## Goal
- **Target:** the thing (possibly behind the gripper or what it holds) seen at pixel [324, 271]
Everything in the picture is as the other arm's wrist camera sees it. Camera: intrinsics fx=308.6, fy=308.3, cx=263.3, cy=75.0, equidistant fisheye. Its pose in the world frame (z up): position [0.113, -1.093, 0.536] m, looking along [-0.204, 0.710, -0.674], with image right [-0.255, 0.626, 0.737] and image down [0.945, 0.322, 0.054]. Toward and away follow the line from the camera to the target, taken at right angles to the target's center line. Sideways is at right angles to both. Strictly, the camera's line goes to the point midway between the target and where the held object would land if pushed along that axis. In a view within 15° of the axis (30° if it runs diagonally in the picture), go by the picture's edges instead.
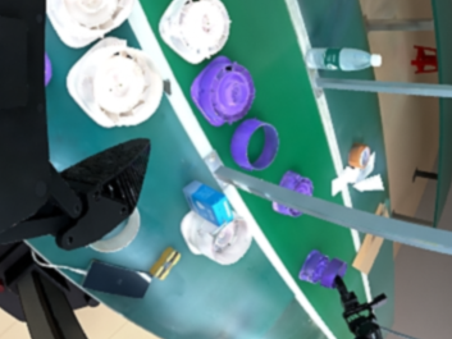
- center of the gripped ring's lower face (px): (329, 271)
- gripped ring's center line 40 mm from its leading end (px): (337, 275)
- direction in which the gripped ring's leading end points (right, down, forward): [-0.76, -0.11, 0.64]
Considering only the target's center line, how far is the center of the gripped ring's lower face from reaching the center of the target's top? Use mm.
Can't tell exactly from this far: probably 0 to 130 mm. A closer look would settle it.
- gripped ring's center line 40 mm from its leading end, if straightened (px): (337, 274)
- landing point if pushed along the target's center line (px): (325, 269)
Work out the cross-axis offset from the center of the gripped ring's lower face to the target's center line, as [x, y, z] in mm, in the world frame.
[6.7, -4.8, 0.0]
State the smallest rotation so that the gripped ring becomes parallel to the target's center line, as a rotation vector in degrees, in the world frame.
[3, -2, 0]
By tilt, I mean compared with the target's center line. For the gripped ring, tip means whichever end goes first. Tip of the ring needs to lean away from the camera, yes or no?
Yes
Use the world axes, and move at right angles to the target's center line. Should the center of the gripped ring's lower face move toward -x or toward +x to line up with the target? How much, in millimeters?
Unclear from this view: probably between 7 mm -x and 16 mm +x. I'd look again from closer, or from another side.
